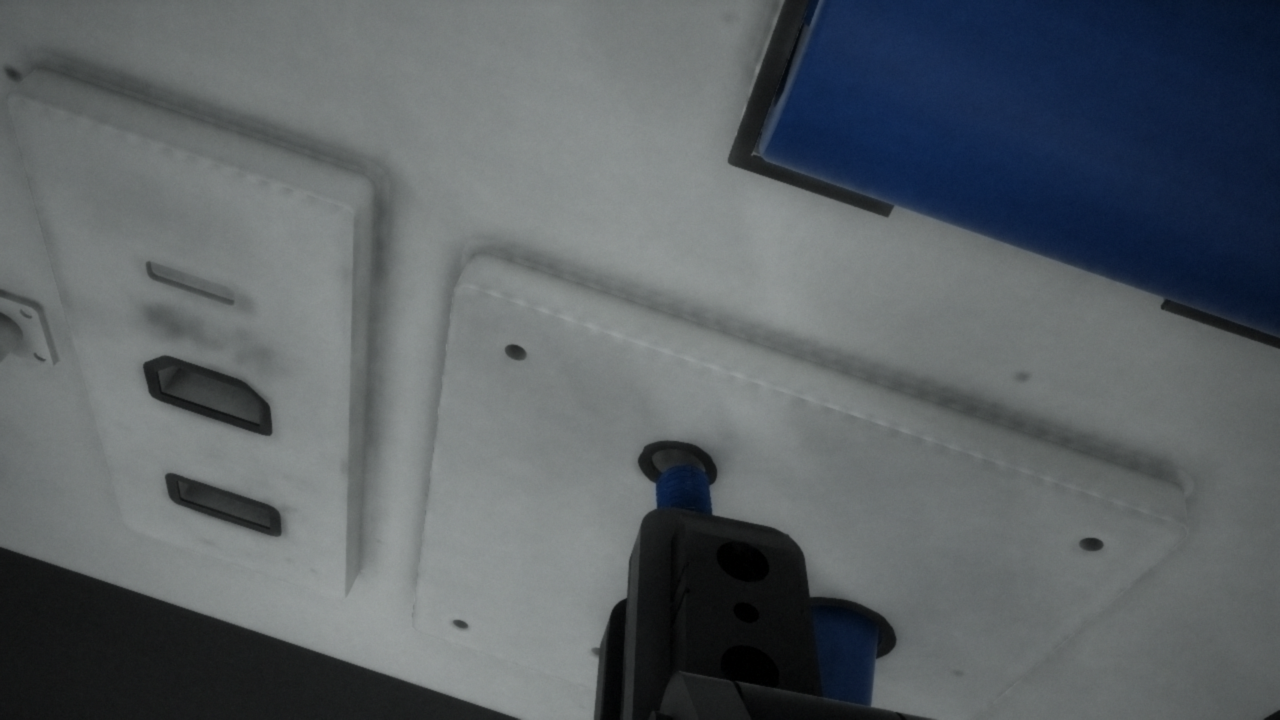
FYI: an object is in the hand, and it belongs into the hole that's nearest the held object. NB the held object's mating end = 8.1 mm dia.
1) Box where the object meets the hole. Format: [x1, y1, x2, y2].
[620, 400, 760, 540]
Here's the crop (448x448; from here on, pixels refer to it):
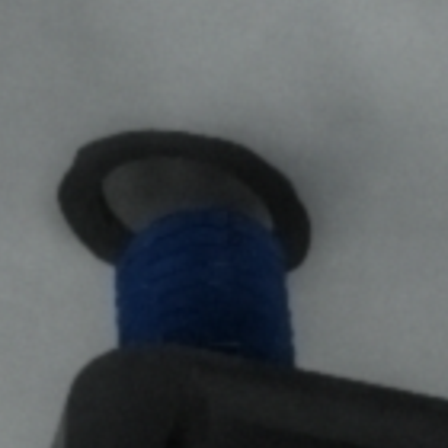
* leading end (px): (198, 265)
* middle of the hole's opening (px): (185, 214)
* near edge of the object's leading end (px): (211, 200)
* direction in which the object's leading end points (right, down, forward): [-0.03, -0.59, 0.81]
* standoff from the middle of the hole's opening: 4.8 mm
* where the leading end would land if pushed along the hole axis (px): (219, 188)

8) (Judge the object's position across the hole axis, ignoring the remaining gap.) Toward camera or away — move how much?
2.7 mm away from the camera.

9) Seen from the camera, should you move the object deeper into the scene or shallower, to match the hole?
Deeper

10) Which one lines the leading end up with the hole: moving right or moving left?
left

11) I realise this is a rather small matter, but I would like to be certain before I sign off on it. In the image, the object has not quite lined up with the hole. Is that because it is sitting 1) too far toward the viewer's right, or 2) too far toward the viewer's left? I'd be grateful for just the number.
1

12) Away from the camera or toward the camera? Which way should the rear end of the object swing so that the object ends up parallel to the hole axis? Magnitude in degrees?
away, 13 degrees

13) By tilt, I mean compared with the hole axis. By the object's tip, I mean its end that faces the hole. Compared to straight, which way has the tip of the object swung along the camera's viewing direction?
Away from the camera

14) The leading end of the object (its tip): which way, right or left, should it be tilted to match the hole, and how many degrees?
Right, 14°

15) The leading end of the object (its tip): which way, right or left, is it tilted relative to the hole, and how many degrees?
Left, 14°
